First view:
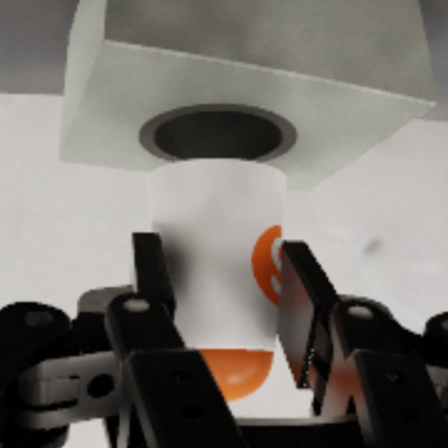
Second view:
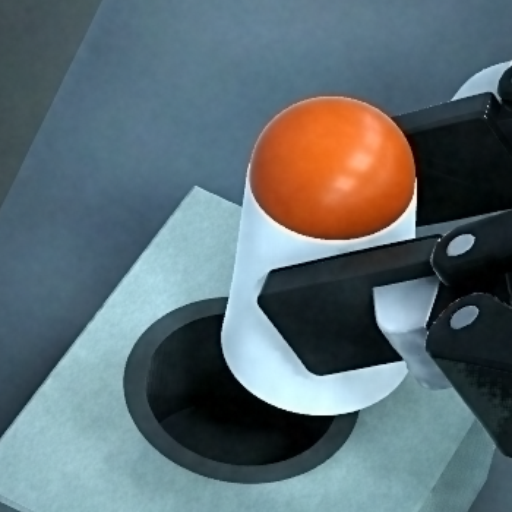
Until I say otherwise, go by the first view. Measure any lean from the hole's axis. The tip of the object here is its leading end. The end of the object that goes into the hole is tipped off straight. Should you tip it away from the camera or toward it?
away
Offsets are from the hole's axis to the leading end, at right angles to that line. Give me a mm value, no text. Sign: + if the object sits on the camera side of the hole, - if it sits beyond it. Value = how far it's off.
13
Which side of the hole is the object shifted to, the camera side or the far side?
The camera side, 13 mm.
